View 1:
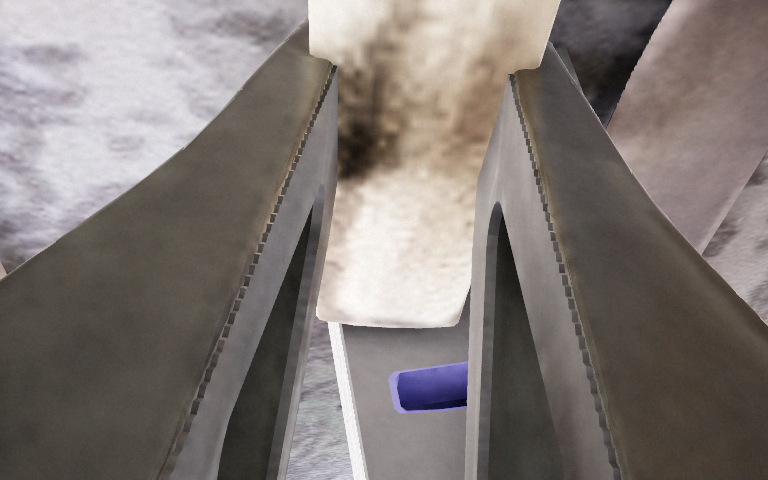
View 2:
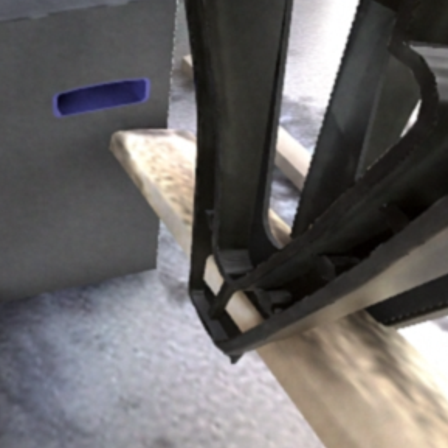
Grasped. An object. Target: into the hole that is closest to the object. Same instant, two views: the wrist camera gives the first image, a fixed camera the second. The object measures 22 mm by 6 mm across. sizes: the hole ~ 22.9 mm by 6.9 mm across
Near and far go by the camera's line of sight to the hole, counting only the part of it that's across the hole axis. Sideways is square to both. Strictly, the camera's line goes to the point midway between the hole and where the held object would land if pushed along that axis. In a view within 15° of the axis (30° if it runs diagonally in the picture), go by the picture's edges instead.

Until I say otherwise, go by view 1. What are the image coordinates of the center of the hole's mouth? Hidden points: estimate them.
(470, 383)
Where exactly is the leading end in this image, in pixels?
(387, 309)
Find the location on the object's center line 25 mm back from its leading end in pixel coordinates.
(398, 231)
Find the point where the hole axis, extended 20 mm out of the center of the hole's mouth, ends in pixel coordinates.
(492, 325)
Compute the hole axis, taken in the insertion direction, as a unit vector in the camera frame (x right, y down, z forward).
[-0.07, 0.53, 0.85]
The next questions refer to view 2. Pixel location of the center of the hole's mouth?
(101, 96)
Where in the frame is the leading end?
(150, 139)
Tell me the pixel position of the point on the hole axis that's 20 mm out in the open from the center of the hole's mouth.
(133, 141)
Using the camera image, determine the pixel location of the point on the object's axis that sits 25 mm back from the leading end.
(202, 198)
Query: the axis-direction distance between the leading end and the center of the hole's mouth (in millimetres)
5
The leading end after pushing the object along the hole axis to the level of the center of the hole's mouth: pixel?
(142, 129)
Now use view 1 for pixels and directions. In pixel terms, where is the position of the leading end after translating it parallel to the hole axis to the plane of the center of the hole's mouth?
(385, 323)
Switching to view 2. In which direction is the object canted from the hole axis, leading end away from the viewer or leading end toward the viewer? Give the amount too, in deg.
2 degrees away
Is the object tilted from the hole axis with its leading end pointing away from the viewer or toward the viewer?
away
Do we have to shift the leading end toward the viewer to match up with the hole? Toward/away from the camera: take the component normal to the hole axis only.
yes
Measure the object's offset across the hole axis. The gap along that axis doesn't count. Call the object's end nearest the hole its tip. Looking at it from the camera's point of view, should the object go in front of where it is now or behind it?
front
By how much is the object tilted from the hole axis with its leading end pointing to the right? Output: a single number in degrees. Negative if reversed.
-3
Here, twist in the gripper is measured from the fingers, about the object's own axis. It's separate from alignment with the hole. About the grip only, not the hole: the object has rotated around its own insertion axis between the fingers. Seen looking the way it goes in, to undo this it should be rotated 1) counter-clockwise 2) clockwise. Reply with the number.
2
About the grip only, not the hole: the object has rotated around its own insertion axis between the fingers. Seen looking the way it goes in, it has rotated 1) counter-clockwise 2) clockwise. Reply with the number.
1
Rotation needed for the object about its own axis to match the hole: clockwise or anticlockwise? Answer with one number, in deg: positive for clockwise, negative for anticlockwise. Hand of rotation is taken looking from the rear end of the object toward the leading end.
-12
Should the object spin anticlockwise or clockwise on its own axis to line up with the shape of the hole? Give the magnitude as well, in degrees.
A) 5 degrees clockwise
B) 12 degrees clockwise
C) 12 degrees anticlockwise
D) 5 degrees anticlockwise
C
